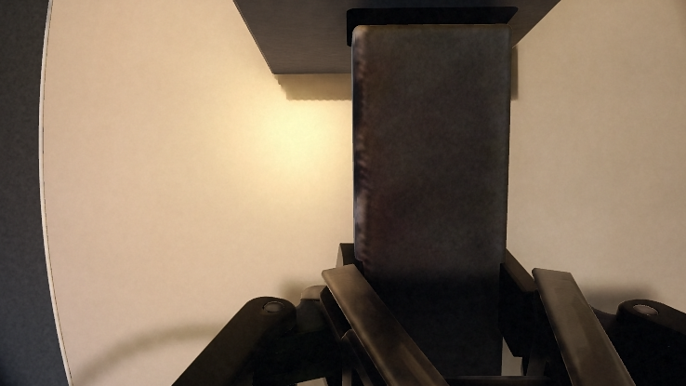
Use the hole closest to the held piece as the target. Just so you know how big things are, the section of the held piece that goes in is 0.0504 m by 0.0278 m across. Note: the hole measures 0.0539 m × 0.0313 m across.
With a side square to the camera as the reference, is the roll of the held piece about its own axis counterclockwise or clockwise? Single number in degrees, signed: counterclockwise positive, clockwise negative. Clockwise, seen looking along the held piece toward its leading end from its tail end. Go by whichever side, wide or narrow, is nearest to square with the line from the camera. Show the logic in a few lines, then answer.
Across its leading end, its midline runs from (352, 34) to (499, 32)
Square to the camera, that would run from (353, 38) to (502, 28)
So it's rolled about 11° clockwise
Answer: -11

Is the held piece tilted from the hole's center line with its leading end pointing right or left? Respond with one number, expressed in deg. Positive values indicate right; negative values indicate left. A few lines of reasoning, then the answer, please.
Leading end at (425, 33)
50 mm back along its center line: (424, 180)
If it were straight, that would be at (427, 180)
The difference has a component of 3.1 px left
At about 2.96 px/mm, that's 3.1 / 2.96 = 1.0 mm
Its tail end leans asin(1.0 / 50) = 1° that way, so its leading end points right
Answer: +1

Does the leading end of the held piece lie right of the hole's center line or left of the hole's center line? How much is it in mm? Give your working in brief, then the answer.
Leading end at (425, 33), hole at (424, 28)
Gap along the axis ≈ 2.5 mm
Pushed straight in, it lands at (425, 26)
Its miss has a component of 0.8 px right
Scale that way ≈ 3.0 px/mm
Offset = 0.8 / 3.0 = 0.3 mm
Answer: Right, 0.3 mm

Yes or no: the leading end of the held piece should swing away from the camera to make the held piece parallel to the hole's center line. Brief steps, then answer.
If it were straight, the held piece would be seen about 68° from end-on
It's seen about 76° from end-on
Its tail end leans 76 - 68 = 8° away from the camera, so its leading end points towards the camera
Answer: Yes

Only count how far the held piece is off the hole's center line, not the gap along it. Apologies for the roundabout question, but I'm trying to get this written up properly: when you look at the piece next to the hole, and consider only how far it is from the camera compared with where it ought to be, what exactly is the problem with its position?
It's too close to the camera

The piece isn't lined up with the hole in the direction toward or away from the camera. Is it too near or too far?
Too near

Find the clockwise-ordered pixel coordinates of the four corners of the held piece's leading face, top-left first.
(353, 23), (514, 20), (485, 42), (351, 44)

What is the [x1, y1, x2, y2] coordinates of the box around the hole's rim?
[346, 5, 522, 47]
